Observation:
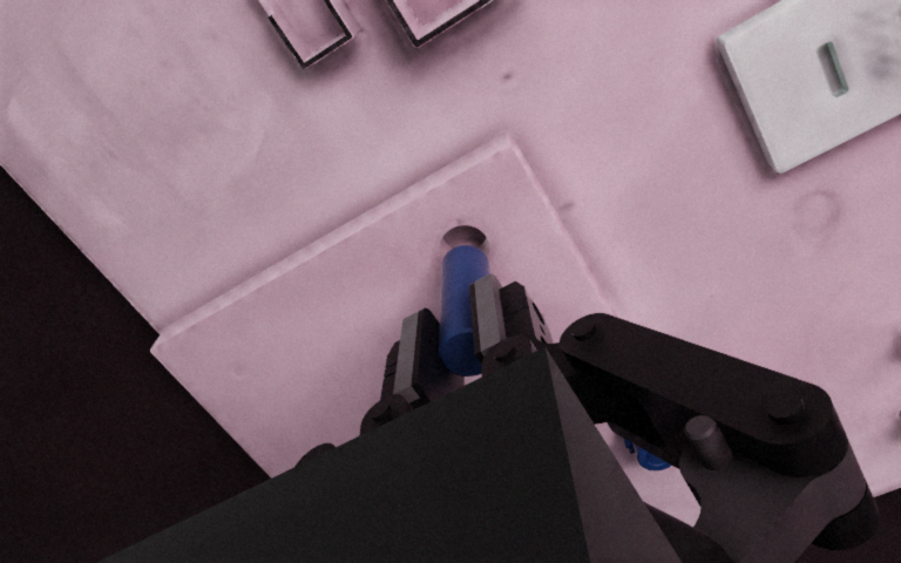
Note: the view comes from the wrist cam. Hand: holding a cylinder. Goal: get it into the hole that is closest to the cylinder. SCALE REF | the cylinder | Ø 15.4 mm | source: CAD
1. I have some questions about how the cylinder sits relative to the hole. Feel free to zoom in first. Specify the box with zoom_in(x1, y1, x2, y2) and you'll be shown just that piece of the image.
zoom_in(380, 180, 580, 380)
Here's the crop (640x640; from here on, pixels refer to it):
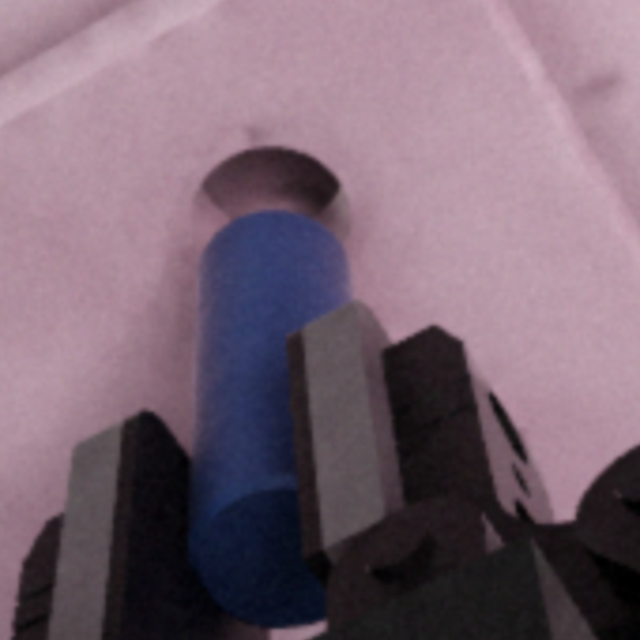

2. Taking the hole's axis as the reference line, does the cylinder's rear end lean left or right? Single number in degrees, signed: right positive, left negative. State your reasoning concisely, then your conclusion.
Leading end at (273, 275)
30 mm back along its center line: (278, 435)
If it were straight, that would be at (271, 431)
The difference has a component of 7.6 px right
At about 11.36 px/mm, that's 7.6 / 11.36 = 0.7 mm
Its rear end leans asin(0.7 / 30) = 1° that way, so its leading end points left
Final answer: 1

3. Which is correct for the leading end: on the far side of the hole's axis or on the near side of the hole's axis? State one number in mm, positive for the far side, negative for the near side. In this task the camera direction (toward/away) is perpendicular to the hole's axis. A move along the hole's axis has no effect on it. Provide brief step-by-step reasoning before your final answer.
Leading end at (273, 275), hole at (270, 220)
Gap along the axis ≈ 8.8 mm
Pushed straight in, it lands at (274, 236)
Its miss has a component of 15.7 px to the far side
Scale that way ≈ 8.71 px/mm
Offset = 15.7 / 8.71 = 1.8 mm
Final answer: 1.8

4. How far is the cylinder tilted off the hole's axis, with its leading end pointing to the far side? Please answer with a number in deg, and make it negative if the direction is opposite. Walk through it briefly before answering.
Leading end at (273, 275)
30 mm back along its center line: (278, 435)
If it were straight, that would be at (271, 431)
The difference has a component of 3.9 px to the far side
At about 9.65 px/mm, that's 3.9 / 9.65 = 0.4 mm
Its rear end leans asin(0.4 / 30) = 1° that way, so its leading end points to the near side
Final answer: -1
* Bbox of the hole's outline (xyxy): [192, 148, 348, 289]
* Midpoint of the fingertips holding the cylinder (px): (278, 494)
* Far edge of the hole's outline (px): (269, 290)
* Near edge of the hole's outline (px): (272, 148)
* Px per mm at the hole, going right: 9.8
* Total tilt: 1 degree
